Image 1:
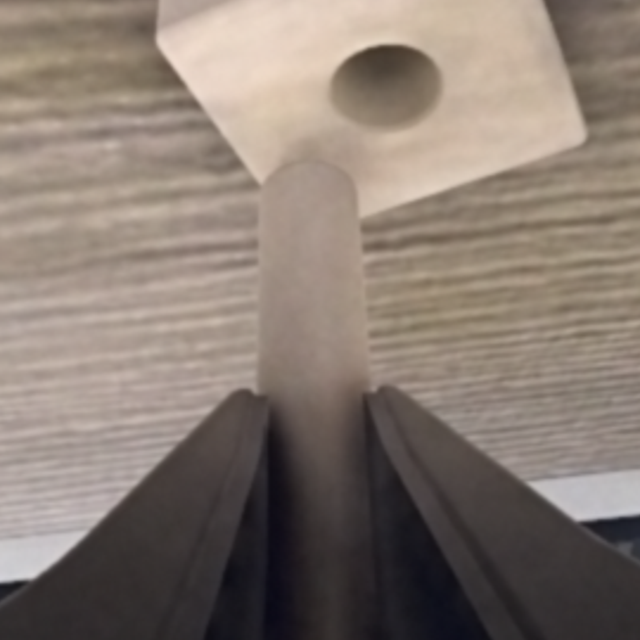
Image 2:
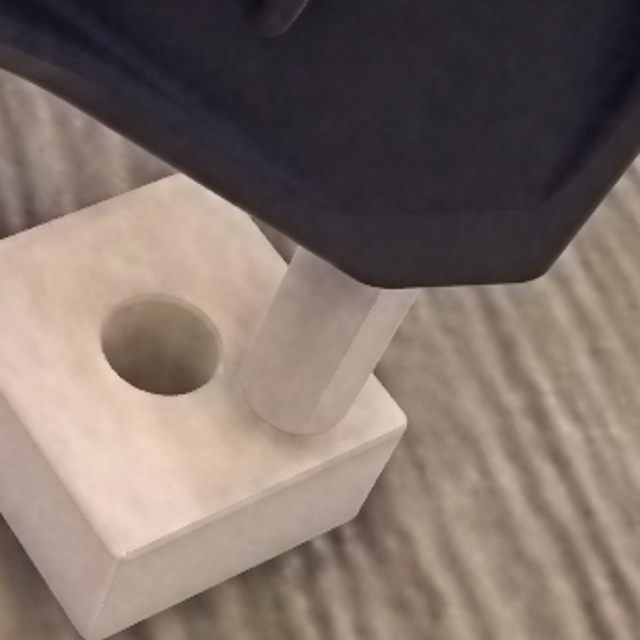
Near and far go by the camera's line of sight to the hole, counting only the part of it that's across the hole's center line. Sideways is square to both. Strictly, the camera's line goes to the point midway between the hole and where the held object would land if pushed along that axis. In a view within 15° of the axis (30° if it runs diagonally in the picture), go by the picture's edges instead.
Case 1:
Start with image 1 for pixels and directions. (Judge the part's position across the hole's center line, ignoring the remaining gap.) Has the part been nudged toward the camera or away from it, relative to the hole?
Away from it
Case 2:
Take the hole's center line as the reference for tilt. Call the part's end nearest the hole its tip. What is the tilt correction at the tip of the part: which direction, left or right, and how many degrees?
Left, 1.9°
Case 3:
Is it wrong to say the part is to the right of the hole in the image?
Yes
